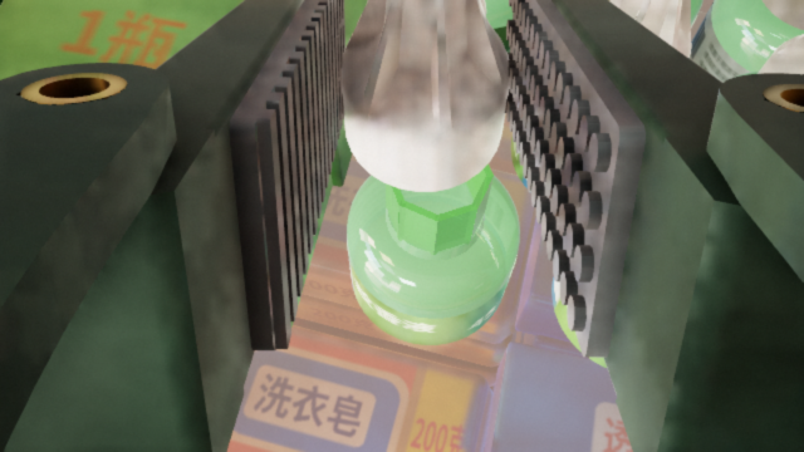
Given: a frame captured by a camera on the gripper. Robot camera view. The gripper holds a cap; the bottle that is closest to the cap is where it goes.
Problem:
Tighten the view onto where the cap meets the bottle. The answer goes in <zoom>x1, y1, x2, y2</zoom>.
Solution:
<zoom>210, 0, 610, 400</zoom>
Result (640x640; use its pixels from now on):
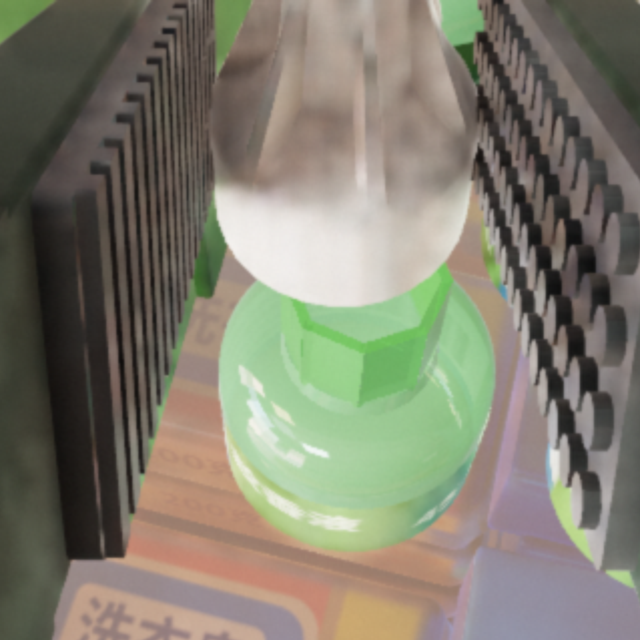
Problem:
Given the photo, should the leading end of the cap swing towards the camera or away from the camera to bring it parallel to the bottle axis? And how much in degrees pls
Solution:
Towards, 1.6°
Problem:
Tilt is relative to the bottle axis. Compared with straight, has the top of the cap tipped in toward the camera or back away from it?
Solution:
It has tipped 1.6 degrees in toward the camera.
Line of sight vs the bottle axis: 29.8°
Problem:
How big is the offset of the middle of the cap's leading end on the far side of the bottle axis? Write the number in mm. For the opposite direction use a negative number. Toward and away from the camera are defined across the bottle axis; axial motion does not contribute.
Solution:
-3
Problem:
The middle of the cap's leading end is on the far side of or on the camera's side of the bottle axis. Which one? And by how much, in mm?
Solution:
Camera's side, 3 mm
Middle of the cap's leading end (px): [341, 195]
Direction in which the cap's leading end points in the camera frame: [0.01, 0.41, 0.91]
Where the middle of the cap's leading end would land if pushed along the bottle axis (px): [334, 295]
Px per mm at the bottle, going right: 8.0
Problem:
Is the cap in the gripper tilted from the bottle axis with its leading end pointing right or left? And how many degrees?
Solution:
Right, 0.8°
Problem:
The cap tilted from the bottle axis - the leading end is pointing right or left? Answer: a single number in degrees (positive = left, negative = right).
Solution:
-0.8
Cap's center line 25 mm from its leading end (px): [346, 45]
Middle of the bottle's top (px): [367, 276]
